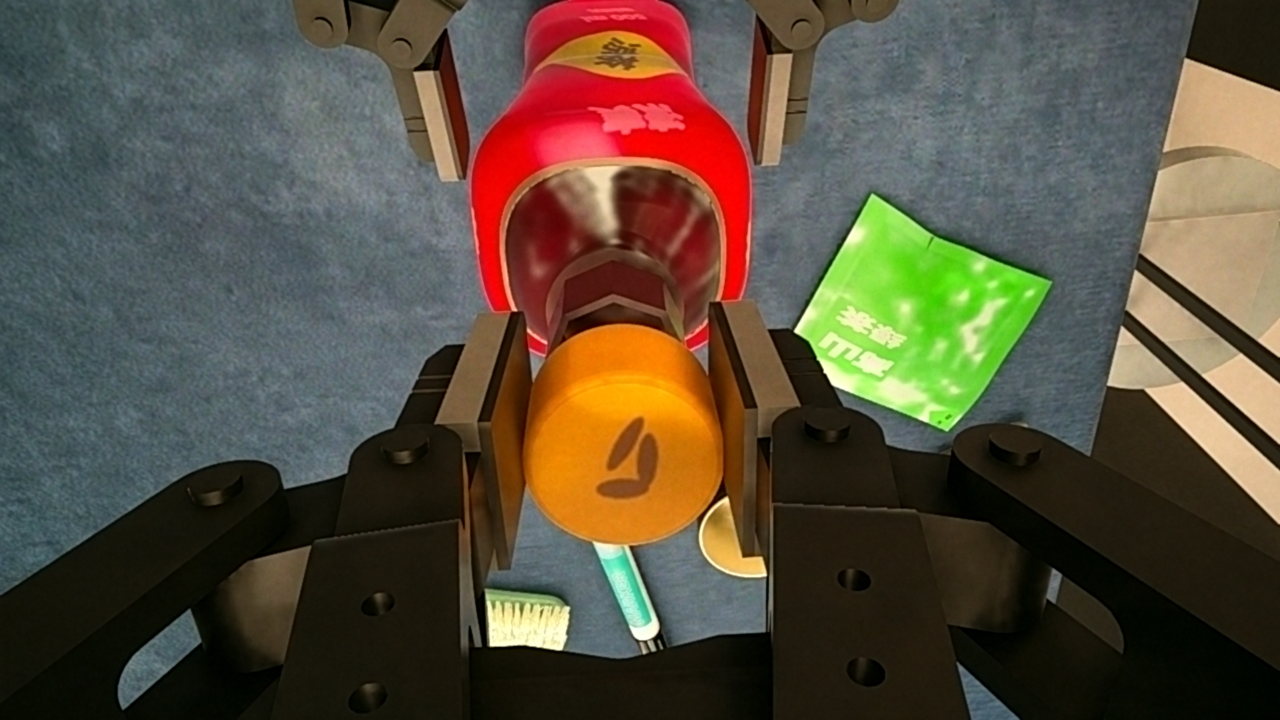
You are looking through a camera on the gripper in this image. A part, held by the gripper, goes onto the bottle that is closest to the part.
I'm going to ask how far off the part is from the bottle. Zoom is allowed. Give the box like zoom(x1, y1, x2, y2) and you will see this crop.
zoom(530, 260, 830, 560)
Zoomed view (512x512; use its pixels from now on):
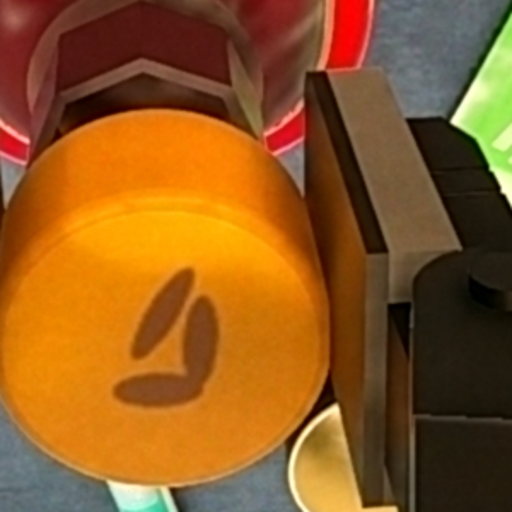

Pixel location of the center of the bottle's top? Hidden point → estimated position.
(147, 167)

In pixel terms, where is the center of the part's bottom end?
(156, 253)

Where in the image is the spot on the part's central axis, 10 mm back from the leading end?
(159, 305)

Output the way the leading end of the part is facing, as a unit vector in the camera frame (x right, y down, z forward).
[-0.04, -0.43, 0.90]

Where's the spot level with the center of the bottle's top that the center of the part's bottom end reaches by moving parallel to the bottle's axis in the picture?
(154, 184)

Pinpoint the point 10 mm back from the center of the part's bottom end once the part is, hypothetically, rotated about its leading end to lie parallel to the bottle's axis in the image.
(158, 315)

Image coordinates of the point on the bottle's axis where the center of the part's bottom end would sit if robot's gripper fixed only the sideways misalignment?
(149, 235)

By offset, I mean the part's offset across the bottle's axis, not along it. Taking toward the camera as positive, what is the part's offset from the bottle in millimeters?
-2.0 mm

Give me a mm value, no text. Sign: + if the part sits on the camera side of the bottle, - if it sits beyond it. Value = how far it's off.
-2.0

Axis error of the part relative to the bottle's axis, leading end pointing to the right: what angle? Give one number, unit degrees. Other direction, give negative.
0

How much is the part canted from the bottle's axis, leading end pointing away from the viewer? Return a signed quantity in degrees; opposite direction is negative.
6

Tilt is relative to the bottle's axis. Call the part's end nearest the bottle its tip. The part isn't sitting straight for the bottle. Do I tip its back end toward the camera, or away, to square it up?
Away

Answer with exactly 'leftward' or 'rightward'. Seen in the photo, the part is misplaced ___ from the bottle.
rightward
